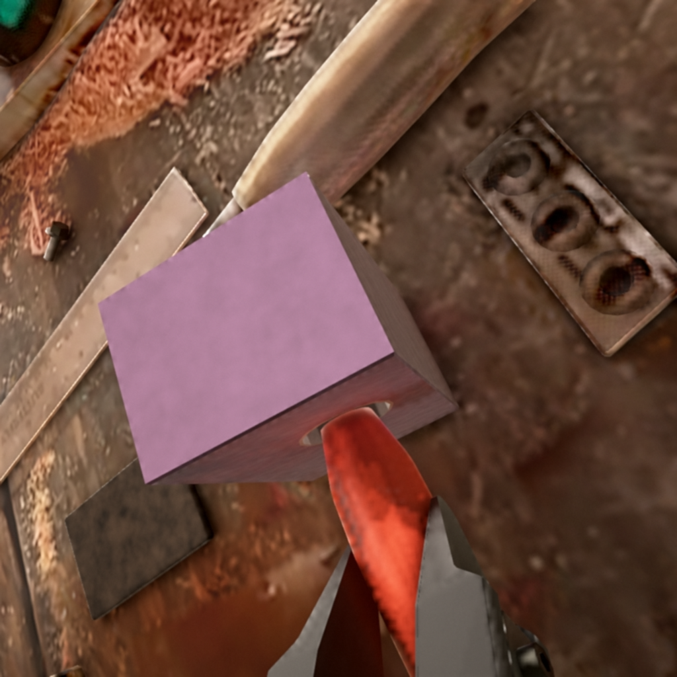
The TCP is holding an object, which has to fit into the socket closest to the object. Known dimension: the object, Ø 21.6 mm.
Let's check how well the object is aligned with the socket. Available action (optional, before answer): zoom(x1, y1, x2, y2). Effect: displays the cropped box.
zoom(210, 330, 490, 610)
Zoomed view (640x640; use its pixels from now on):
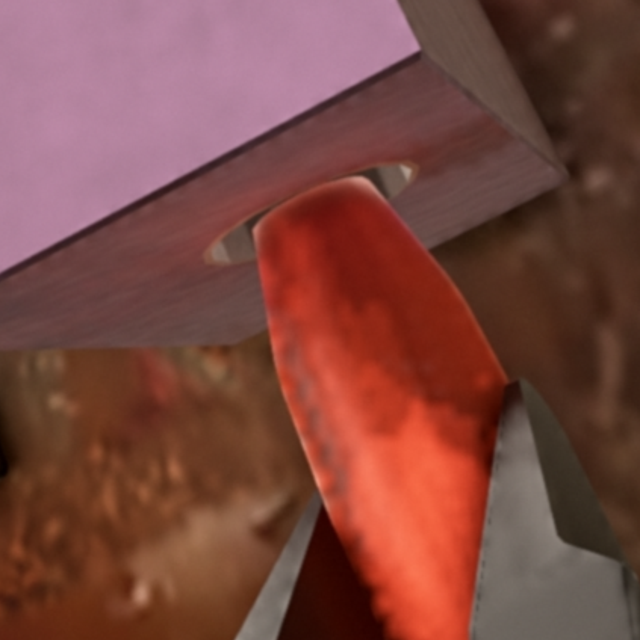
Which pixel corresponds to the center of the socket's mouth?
(312, 215)
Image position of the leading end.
(311, 208)
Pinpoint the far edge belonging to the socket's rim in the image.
(321, 235)
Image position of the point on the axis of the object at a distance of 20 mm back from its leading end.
(390, 381)
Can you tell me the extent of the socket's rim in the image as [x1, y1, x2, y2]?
[211, 164, 410, 262]
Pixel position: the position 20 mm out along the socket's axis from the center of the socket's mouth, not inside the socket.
(385, 384)
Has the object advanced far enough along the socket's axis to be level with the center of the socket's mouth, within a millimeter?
Yes
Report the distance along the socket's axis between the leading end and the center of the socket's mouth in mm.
0 mm
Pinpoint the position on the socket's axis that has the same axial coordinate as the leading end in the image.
(314, 218)
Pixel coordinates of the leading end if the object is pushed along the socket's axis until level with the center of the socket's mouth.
(309, 204)
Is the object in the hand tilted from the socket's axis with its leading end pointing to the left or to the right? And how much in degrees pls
1 degree left
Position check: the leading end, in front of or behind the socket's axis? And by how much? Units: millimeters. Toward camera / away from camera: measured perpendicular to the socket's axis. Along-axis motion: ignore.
5 mm in front
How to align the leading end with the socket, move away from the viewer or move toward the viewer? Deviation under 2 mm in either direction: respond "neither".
Away
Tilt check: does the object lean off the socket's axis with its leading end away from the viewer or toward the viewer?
Away
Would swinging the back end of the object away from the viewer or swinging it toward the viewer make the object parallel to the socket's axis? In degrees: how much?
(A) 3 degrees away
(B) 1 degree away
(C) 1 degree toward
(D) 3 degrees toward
A
